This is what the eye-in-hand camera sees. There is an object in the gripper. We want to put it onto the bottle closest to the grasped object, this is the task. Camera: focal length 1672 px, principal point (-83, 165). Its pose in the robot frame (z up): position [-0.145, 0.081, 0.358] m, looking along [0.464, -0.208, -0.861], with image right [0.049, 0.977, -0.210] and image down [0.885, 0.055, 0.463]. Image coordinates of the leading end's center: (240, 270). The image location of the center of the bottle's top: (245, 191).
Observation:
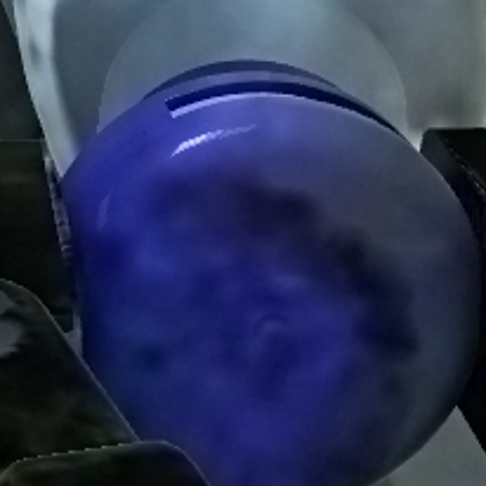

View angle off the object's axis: 23°
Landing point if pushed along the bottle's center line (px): (246, 189)
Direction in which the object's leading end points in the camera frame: [0.00, -0.29, 0.96]

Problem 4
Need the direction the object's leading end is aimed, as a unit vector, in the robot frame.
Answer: [0.18, -0.21, -0.96]

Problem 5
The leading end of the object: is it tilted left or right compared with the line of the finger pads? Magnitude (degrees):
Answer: 1° right
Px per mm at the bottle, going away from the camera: 8.3

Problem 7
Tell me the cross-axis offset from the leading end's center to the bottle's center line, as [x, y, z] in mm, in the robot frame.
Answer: [0.3, -0.1, 0.0]
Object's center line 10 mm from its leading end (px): (260, 309)

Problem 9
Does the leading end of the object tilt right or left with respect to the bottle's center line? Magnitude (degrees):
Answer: 12° left

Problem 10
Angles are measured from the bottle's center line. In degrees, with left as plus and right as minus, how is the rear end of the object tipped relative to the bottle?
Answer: -12°

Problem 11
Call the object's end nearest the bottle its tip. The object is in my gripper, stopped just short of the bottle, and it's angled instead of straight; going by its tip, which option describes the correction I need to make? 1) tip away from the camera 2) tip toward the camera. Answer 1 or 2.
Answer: 2

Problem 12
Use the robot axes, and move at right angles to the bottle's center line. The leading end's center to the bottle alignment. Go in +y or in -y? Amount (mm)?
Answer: 0.1 mm -y
